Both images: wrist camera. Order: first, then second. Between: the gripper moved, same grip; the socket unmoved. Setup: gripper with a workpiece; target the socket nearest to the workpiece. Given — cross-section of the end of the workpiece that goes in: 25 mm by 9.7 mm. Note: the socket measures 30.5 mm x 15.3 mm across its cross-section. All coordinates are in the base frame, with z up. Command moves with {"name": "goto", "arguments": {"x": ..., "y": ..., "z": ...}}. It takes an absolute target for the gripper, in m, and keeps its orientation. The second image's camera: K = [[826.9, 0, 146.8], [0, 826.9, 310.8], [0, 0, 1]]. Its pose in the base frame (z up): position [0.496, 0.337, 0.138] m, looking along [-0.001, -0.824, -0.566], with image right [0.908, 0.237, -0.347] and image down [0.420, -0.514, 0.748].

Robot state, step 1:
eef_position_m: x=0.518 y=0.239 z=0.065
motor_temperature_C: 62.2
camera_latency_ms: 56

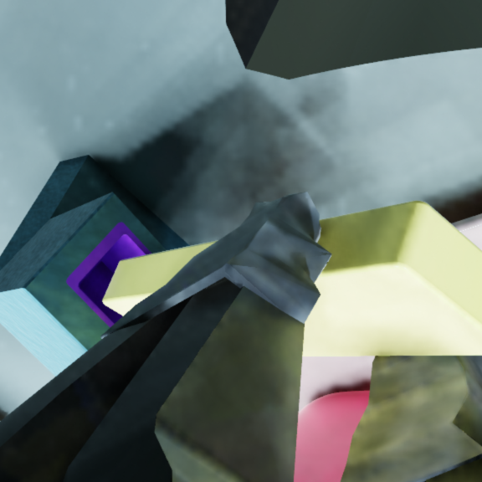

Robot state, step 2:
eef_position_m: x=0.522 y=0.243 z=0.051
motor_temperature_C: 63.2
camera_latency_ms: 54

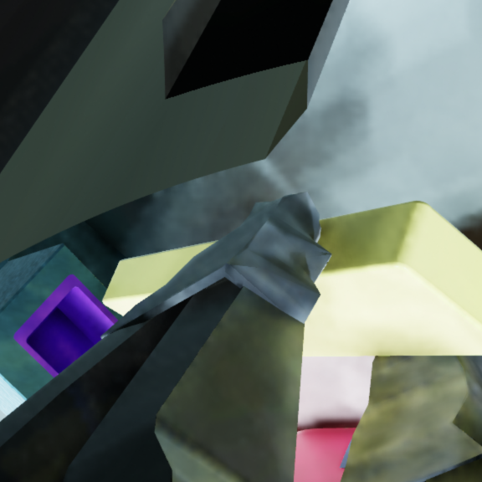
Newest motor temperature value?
63.2 C
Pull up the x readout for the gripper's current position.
0.522 m
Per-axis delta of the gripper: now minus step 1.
x=0.004 y=0.004 z=-0.014
